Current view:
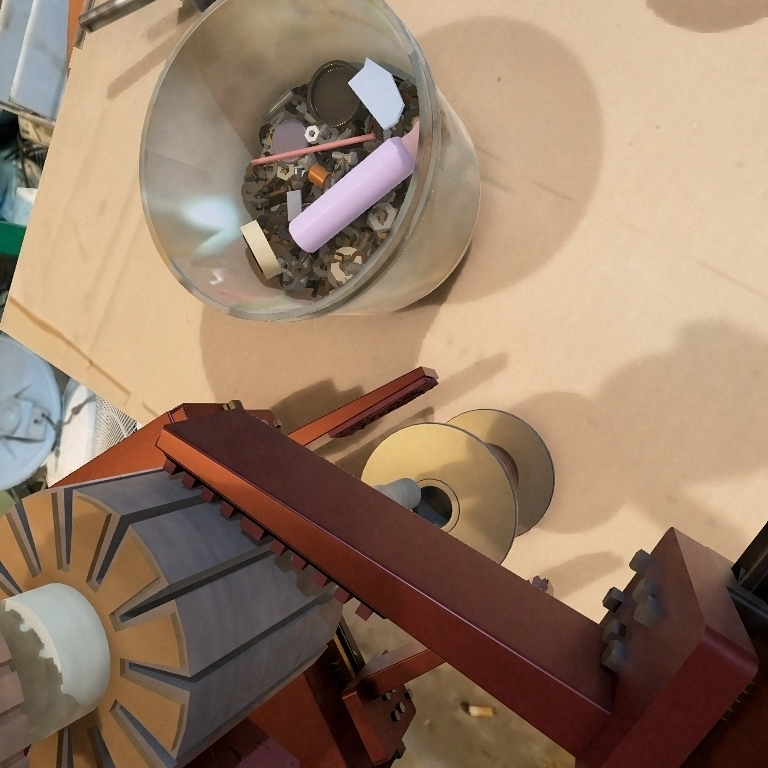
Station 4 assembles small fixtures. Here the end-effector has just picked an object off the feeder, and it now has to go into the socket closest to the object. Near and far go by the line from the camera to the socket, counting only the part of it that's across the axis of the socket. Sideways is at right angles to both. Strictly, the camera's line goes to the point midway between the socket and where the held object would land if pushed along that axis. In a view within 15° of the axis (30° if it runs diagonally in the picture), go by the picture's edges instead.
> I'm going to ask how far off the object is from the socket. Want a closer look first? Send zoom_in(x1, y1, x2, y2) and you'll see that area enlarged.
zoom_in(330, 420, 480, 570)
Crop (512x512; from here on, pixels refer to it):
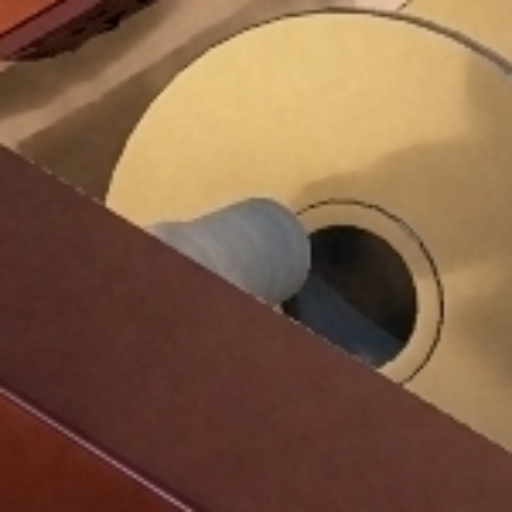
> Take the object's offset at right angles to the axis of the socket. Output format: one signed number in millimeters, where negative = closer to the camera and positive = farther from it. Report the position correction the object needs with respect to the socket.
-1.6
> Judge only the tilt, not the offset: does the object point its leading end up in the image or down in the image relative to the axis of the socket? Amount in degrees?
Down, 1°
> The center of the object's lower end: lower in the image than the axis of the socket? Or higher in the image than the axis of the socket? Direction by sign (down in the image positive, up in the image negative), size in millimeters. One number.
-7.7
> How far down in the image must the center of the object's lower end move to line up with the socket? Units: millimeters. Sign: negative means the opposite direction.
7.7
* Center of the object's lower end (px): (266, 248)
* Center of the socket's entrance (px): (347, 298)
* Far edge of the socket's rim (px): (290, 329)
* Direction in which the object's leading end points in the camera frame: [0.44, -0.03, 0.90]
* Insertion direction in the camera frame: [0.44, -0.04, 0.90]
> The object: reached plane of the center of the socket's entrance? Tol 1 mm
No
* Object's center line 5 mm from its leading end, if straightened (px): (244, 259)
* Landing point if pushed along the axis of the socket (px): (296, 234)
